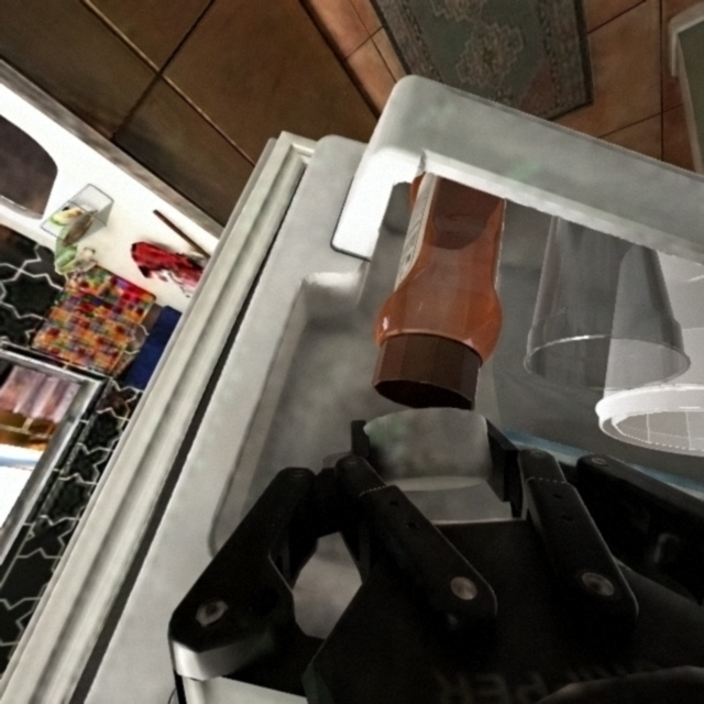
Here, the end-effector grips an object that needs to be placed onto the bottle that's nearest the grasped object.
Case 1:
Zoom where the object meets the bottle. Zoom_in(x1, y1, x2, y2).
zoom_in(290, 330, 520, 560)
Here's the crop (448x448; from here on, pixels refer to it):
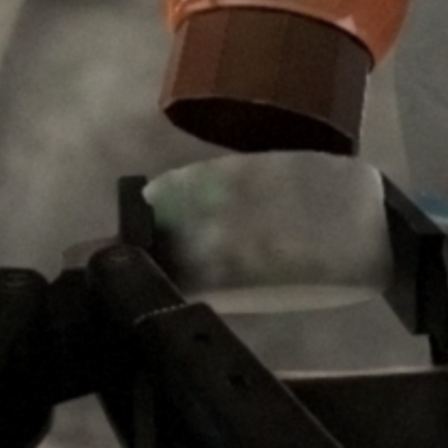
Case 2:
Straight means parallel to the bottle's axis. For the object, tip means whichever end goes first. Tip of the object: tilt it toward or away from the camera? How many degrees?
Toward, 6°
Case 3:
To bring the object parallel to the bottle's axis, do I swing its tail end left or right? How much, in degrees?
left, 16°
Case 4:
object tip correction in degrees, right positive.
16
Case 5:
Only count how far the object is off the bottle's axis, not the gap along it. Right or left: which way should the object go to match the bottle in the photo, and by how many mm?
Left, 3 mm
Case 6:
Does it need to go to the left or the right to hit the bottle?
left
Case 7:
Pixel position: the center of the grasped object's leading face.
[257, 190]
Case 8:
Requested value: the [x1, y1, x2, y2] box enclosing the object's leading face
[141, 150, 379, 219]
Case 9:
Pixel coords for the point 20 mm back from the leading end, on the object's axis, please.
[268, 280]
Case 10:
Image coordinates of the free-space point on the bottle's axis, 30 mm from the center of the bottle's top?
[231, 261]
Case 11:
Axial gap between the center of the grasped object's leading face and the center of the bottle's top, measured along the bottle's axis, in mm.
13 mm
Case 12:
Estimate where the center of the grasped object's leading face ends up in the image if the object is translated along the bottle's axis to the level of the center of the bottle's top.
[266, 137]
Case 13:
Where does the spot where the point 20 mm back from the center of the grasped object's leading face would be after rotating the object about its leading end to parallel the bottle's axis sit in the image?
[242, 278]
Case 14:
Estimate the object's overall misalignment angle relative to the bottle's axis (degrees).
17°
